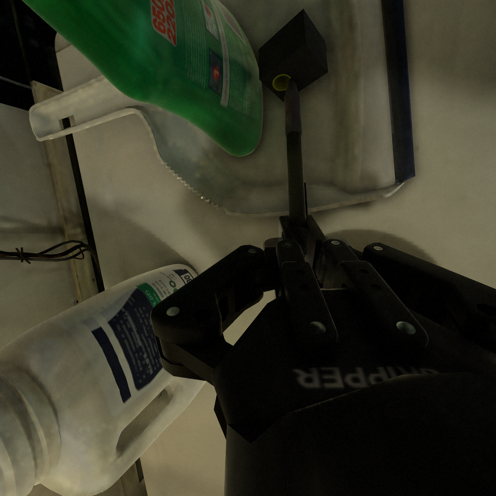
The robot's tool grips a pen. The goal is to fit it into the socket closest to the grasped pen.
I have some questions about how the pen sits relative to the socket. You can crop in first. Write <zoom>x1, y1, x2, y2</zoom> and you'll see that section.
<zoom>230, 50, 330, 150</zoom>
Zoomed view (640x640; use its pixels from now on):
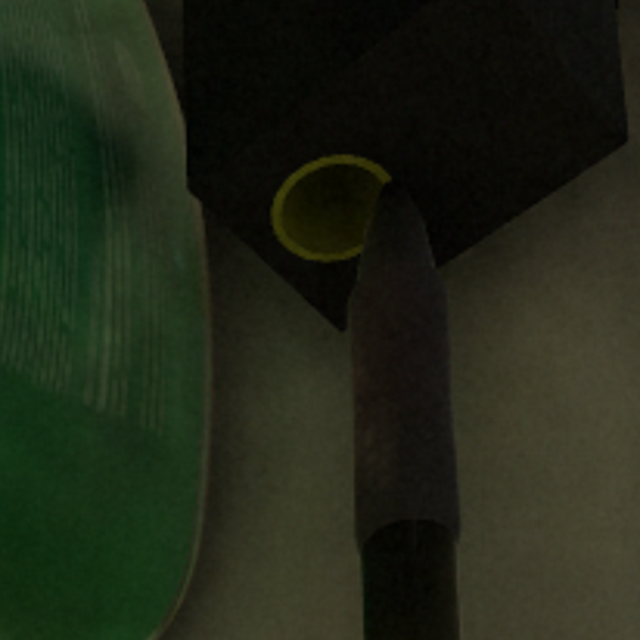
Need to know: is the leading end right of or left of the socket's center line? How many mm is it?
6.6 mm right
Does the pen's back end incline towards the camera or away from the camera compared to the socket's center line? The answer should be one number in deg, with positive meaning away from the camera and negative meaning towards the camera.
-2
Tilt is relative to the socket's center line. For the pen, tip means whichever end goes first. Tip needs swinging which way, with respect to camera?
Toward the camera.
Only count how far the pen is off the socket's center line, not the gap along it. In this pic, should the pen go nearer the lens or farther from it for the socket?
Farther
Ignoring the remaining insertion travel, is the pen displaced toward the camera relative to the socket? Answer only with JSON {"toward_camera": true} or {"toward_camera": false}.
{"toward_camera": true}
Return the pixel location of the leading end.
(392, 190)
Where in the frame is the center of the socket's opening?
(334, 210)
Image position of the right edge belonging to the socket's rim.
(388, 201)
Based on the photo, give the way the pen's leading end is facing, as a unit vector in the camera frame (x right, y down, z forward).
[0.01, -0.97, 0.26]
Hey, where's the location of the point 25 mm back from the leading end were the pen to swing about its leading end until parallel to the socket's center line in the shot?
(403, 377)
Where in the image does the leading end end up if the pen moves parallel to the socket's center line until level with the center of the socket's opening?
(391, 177)
